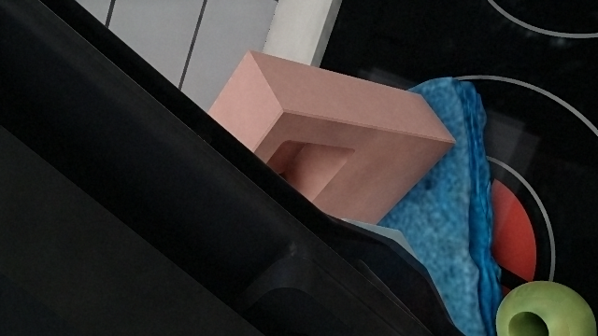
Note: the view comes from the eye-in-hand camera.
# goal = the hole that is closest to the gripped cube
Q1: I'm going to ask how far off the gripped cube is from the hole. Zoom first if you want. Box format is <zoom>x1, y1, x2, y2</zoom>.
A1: <zoom>130, 46, 420, 336</zoom>
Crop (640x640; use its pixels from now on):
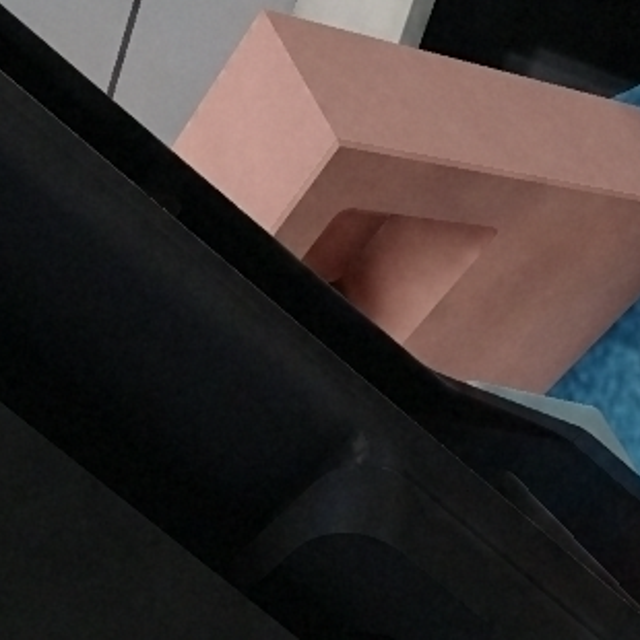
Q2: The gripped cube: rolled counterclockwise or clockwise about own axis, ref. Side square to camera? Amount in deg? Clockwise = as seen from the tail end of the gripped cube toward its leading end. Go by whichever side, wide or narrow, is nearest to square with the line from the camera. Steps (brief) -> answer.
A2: Across its leading end, its midline runs from (400, 520) to (537, 387)
Square to the camera, that would run from (371, 505) to (562, 406)
So it's rolled about 32° counterclockwise
So: counterclockwise, 32°
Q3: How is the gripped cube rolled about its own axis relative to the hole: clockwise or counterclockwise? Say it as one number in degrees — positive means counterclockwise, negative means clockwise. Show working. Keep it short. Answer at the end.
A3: Across its leading end, its midline runs from (400, 520) to (537, 387)
Matched to the hole, that would run from (409, 520) to (529, 385)
So it's rolled about 6° clockwise
So: -6
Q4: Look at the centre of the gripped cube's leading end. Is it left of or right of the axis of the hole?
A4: right
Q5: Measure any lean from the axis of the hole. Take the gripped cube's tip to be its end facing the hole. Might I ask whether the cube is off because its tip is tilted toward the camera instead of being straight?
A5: No
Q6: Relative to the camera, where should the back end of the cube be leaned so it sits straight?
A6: Away from the camera
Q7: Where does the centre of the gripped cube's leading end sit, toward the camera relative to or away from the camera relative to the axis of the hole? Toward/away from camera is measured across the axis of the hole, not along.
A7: away
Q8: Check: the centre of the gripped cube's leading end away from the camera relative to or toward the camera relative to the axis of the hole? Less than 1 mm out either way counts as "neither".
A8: away
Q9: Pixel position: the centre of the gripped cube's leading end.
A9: (466, 456)
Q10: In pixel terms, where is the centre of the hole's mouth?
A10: (363, 295)
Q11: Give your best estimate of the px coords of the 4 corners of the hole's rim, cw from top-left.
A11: (342, 205), (502, 228), (380, 368), (221, 362)
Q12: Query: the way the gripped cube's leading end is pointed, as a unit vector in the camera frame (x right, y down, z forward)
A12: [-0.37, -0.71, 0.60]
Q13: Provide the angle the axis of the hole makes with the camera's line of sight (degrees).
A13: 59°
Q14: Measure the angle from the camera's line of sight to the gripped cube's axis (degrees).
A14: 62°
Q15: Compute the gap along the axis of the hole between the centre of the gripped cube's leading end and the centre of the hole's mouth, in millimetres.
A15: 21.1 mm
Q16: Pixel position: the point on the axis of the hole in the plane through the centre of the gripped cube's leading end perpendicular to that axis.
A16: (441, 440)
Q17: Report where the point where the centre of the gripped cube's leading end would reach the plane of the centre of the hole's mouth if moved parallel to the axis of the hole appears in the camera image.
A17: (389, 314)
